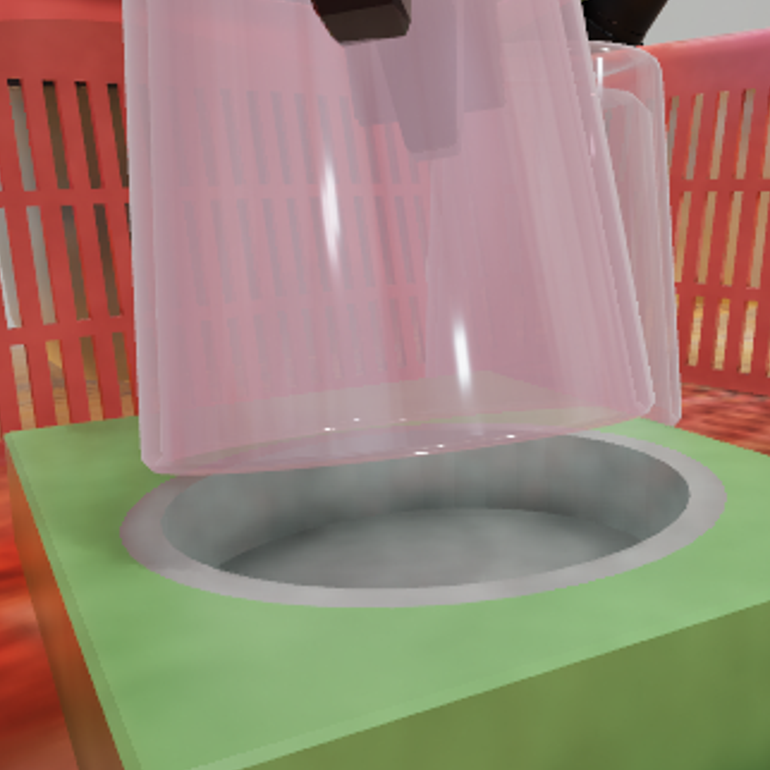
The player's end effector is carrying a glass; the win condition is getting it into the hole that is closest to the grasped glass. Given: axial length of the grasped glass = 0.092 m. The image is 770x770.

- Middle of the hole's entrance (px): (433,489)
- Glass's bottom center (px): (409,437)
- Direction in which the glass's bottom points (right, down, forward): [0.11, 0.99, -0.02]
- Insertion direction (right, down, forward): [0.02, 0.99, 0.17]
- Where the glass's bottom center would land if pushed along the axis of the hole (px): (411,496)
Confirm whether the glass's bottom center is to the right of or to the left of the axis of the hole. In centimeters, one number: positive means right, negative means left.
-0.29
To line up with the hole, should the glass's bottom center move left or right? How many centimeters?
Right, 0.29 cm
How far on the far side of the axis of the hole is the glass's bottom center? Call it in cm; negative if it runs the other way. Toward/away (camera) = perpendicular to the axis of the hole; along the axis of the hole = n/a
-0.27
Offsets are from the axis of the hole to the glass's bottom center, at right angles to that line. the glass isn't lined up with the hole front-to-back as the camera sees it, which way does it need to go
back, away from the camera
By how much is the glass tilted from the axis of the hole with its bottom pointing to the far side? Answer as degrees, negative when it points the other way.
-11
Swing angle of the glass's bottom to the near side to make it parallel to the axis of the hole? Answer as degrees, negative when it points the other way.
-11
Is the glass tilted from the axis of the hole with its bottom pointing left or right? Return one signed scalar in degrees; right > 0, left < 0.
5
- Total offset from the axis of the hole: 0.39 cm
